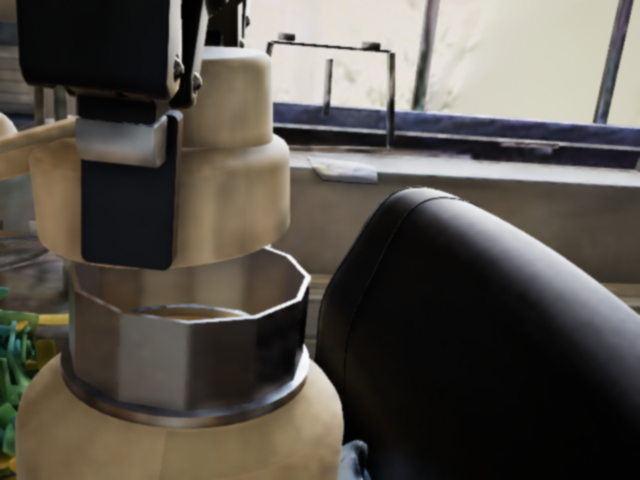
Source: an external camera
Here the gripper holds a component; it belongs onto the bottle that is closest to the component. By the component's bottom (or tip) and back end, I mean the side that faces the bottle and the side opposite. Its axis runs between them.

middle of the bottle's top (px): [192, 271]
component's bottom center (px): [167, 226]
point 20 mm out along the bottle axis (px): [195, 199]
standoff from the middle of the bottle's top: 0.56 cm
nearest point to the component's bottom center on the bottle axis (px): [193, 251]
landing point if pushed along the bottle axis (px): [166, 244]

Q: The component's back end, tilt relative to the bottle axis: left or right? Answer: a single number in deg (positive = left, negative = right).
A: +5

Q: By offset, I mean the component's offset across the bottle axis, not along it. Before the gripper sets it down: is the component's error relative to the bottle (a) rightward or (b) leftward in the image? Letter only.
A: b

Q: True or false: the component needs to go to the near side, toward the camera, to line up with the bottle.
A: True

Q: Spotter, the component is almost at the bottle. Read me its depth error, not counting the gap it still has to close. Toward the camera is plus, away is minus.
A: -20.4 mm
